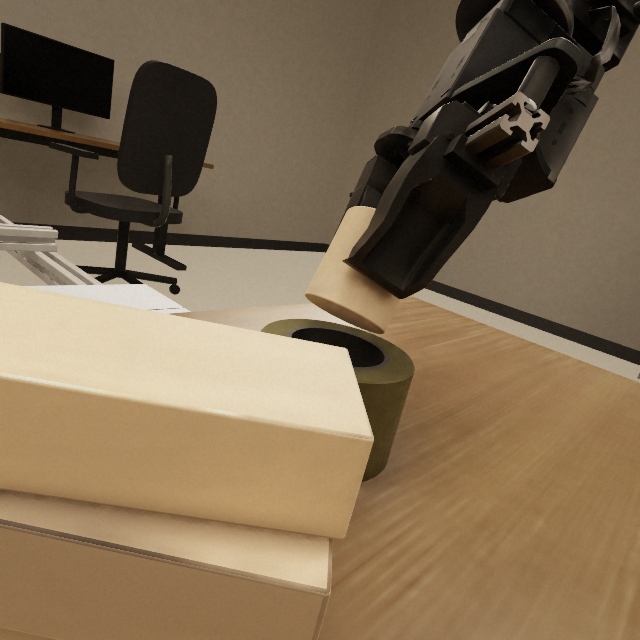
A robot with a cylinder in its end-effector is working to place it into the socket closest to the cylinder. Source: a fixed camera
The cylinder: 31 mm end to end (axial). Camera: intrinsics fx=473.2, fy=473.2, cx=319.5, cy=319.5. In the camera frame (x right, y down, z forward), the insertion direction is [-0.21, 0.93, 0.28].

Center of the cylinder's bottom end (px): (343, 314)
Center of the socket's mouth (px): (338, 345)
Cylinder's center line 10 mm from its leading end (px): (357, 287)
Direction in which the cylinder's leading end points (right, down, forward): [-0.44, 0.89, -0.10]
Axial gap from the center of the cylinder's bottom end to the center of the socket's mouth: 12.0 mm
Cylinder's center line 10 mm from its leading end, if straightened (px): (351, 284)
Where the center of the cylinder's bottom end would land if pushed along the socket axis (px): (335, 349)
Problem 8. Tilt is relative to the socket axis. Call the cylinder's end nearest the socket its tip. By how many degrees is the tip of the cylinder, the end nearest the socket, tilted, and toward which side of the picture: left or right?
12° to the left
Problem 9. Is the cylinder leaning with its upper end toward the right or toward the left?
Its upper end is leaning toward the right.
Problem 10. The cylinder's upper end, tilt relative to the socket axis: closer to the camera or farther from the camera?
Farther
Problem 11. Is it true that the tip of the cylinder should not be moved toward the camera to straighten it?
Yes
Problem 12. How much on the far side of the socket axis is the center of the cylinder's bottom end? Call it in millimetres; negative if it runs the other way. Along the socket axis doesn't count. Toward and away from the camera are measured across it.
-4.1
